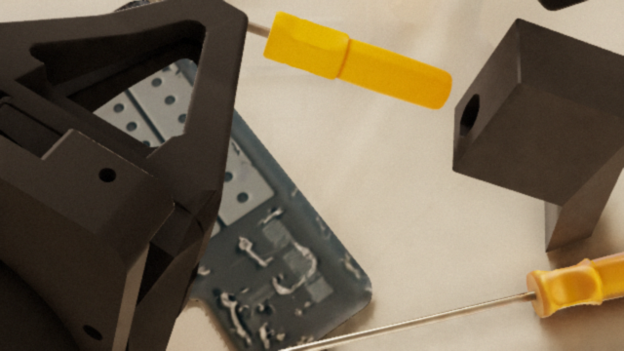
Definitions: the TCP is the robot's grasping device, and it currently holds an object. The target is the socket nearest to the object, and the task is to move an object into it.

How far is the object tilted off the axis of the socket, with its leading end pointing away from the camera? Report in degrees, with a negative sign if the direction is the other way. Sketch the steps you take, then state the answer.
If it were straight, the object would be seen about 74° from end-on
It's seen about 76° from end-on
Its tail end leans 76 - 74 = 2° away from the camera, so its leading end points toward the camera
=> -2
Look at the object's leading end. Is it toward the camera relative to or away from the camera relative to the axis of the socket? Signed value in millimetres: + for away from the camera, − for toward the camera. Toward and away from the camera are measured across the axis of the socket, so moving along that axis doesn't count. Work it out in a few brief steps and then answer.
Leading end at (446, 93), socket at (469, 115)
Gap along the axis ≈ 7.4 mm
Pushed straight in, it lands at (471, 101)
Its miss has a component of 3.0 px away from the camera
Scale that way ≈ 1.13 px/mm
Offset = 3.0 / 1.13 = 2.7 mm
=> 2.7
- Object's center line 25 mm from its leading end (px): (361, 64)
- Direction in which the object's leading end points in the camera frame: [0.95, 0.30, 0.12]
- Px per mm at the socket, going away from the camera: 1.1
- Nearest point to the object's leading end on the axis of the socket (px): (444, 107)
